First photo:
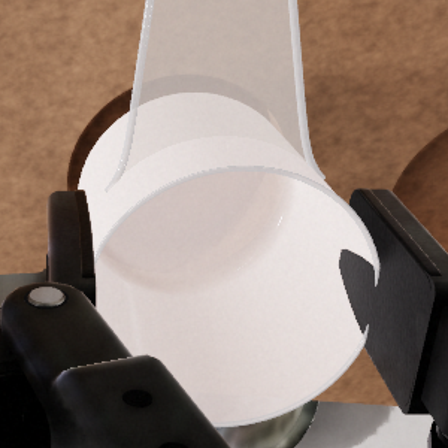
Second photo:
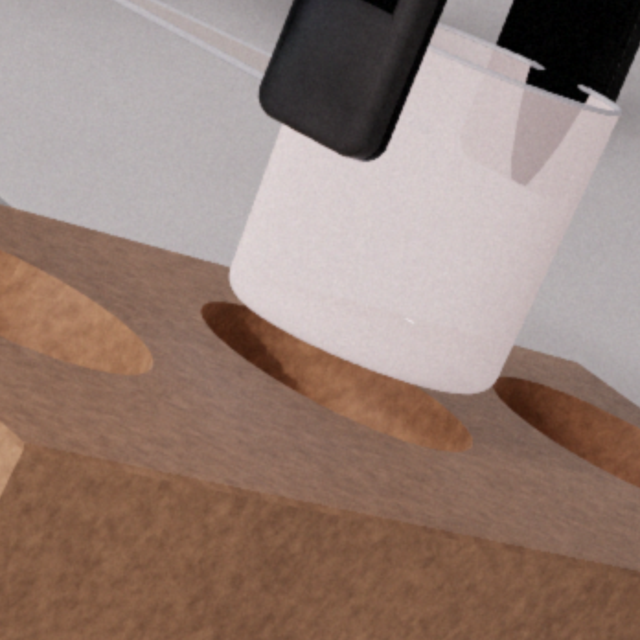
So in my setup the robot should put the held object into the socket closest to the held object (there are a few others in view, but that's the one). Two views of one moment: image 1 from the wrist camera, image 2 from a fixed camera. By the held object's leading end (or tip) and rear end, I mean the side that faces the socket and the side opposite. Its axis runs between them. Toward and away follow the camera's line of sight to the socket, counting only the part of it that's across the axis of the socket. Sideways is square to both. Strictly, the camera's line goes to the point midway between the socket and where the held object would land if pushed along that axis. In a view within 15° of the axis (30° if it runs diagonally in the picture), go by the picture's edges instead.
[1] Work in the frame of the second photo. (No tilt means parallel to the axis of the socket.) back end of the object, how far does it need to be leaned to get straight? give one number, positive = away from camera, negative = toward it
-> -1.9°

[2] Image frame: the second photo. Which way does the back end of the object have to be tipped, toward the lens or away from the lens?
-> Toward the lens

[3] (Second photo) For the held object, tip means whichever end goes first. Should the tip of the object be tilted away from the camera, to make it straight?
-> Yes

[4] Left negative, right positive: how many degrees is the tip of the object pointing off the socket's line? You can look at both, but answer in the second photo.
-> 4.7°
